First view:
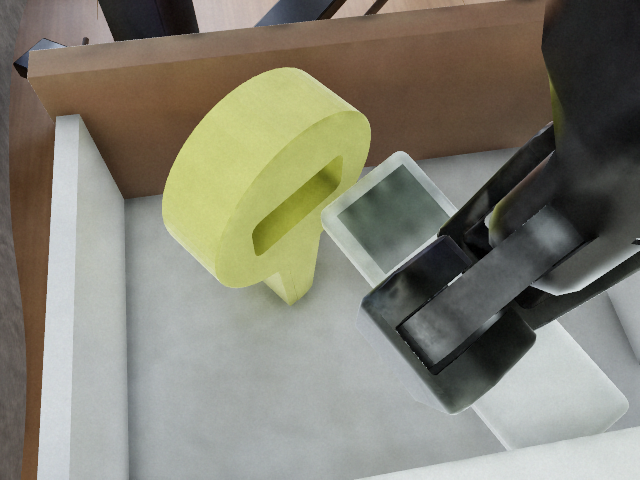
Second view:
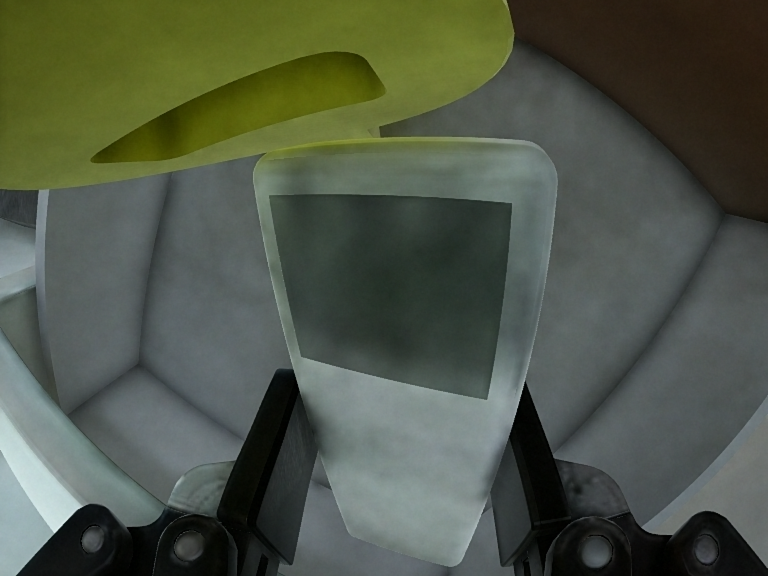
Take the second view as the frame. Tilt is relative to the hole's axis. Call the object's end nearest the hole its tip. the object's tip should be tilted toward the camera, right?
no

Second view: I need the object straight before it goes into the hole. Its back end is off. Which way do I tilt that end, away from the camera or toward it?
Toward the camera.

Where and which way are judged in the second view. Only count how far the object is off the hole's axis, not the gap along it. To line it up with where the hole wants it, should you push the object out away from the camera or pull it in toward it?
Push out

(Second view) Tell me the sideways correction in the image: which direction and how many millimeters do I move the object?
Left, 23.8 mm

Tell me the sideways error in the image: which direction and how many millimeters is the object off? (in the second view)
Right, 23.8 mm
